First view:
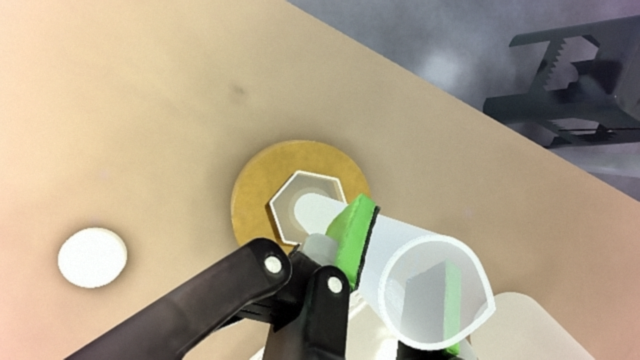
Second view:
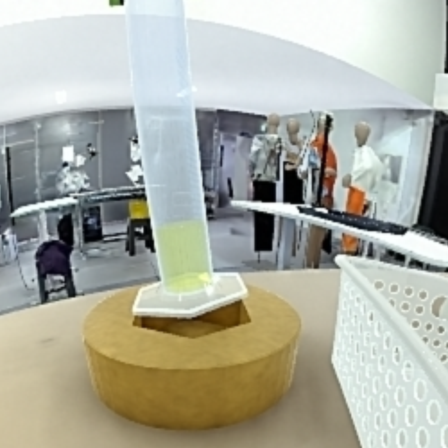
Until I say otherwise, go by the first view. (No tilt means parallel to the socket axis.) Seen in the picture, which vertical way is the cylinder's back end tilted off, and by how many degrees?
Up, 6°
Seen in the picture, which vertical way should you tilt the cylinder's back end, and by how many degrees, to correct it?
Down, 6°
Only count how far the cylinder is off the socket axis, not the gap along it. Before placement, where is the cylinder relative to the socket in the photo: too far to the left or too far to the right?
It's too far to the right.
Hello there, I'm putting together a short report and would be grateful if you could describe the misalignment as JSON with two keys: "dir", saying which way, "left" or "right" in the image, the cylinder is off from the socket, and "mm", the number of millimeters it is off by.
{"dir": "right", "mm": 3}
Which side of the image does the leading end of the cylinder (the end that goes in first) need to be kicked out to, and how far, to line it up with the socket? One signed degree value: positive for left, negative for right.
5°
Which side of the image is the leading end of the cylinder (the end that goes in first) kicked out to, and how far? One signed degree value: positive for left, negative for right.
-5°
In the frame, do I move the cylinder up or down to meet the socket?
down
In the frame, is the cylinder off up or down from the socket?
up
